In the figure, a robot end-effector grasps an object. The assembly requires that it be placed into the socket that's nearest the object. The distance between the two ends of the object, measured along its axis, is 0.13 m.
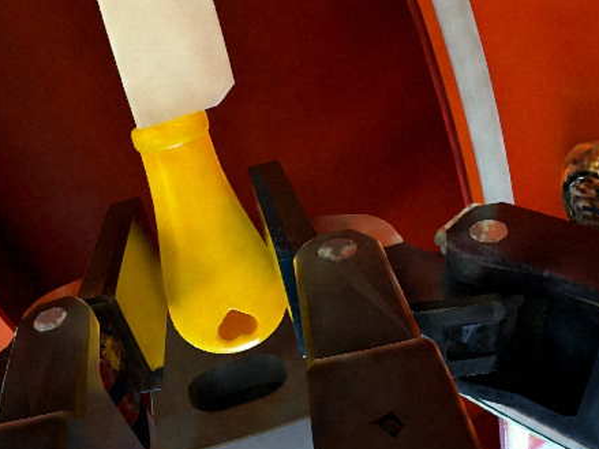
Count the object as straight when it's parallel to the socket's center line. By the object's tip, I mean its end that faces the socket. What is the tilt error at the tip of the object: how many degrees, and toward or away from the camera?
2° toward the camera
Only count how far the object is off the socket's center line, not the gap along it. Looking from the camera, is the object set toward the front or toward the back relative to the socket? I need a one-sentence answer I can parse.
It is set toward the front.
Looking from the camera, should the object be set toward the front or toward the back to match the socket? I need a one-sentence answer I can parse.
It should be set toward the back.
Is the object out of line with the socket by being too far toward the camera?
Yes
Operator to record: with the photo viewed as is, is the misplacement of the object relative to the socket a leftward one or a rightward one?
Rightward
